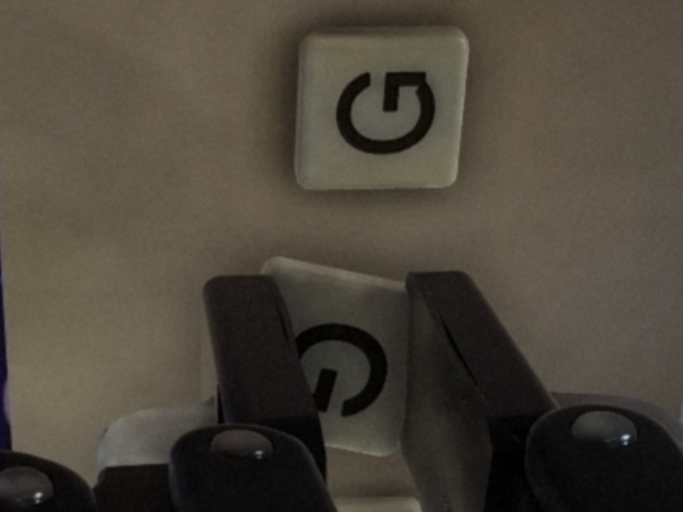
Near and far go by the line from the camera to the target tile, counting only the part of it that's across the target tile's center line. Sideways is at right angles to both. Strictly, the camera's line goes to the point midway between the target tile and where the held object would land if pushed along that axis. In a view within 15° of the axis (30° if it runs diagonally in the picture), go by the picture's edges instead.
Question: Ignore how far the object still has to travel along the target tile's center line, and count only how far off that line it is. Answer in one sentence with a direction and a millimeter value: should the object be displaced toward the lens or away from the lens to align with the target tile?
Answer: It should be displaced 16.4 mm toward the lens.
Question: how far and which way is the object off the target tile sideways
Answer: 15.0 mm left
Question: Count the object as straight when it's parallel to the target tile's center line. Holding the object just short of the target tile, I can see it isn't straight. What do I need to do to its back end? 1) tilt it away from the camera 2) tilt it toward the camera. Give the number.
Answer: 1
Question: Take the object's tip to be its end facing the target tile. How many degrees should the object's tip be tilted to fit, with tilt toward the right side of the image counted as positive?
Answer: 4.6°
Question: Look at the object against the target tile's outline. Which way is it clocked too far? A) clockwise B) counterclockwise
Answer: A
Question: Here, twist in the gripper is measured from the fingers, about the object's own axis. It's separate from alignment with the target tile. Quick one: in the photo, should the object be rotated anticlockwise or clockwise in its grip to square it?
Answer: It should be rotated anticlockwise in its grip.
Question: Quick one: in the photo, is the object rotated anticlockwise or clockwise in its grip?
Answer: It's rotated clockwise in its grip.
